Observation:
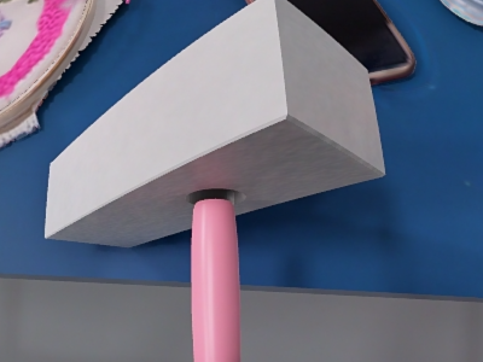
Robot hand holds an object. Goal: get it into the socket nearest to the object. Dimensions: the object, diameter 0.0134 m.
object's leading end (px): (213, 204)
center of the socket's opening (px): (215, 198)
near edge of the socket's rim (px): (215, 188)
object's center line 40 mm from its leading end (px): (217, 345)
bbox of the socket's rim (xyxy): [185, 188, 245, 206]
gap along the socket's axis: 0.003 m
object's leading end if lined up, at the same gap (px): (215, 208)
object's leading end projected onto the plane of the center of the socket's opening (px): (213, 193)

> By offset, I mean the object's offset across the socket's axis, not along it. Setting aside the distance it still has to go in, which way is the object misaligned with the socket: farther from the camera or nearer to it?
Nearer

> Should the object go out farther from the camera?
Yes

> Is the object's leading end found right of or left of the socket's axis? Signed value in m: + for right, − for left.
-0.001

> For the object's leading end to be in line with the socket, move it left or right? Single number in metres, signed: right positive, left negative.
0.001
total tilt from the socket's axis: 1°
